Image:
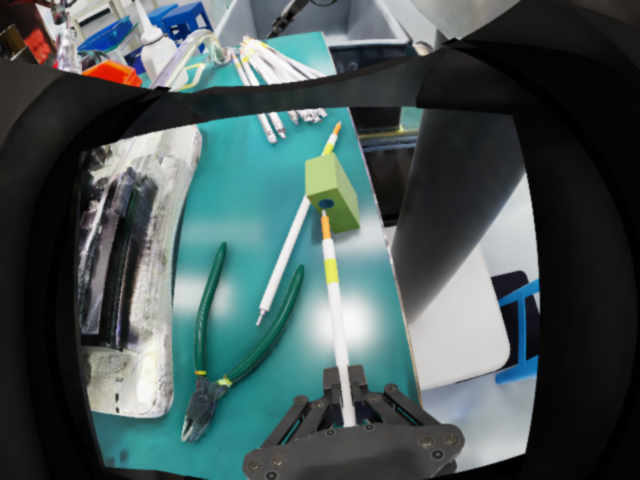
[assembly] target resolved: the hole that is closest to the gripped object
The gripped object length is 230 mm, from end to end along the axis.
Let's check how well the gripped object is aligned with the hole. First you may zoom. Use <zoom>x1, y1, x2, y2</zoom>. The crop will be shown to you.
<zoom>290, 160, 390, 260</zoom>
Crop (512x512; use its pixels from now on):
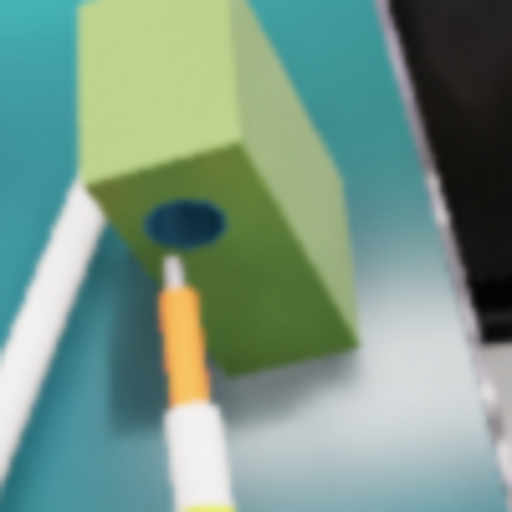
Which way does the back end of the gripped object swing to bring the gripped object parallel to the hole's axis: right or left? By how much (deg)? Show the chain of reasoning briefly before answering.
Leading end at (172, 260)
30 mm back along its center line: (196, 446)
If it were straight, that would be at (181, 447)
The difference has a component of 15.2 px right
At about 7.54 px/mm, that's 15.2 / 7.54 = 2.0 mm
Its back end leans asin(2.0 / 30) = 4° that way, so its leading end points left
Answer: Left, 4°
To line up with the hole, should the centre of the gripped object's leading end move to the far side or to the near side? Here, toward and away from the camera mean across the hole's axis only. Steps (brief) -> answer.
Leading end at (172, 260), hole at (185, 224)
Gap along the axis ≈ 2.5 mm
Pushed straight in, it lands at (172, 246)
Its miss has a component of 20.9 px to the far side
Scale that way ≈ 4.08 px/mm
Offset = 20.9 / 4.08 = 5.1 mm
Answer: Near side
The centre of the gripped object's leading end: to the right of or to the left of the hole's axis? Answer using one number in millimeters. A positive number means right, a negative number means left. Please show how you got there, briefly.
Leading end at (172, 260), hole at (185, 224)
Gap along the axis ≈ 2.5 mm
Pushed straight in, it lands at (172, 246)
Its miss has a component of 14.8 px left
Scale that way ≈ 7.06 px/mm
Offset = 14.8 / 7.06 = 2.1 mm
Answer: -2.1
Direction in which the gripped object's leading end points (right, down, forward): [-0.10, -0.87, 0.48]
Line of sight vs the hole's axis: 54°
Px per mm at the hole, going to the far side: 4.2
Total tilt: 4°
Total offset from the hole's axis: 5.5 mm
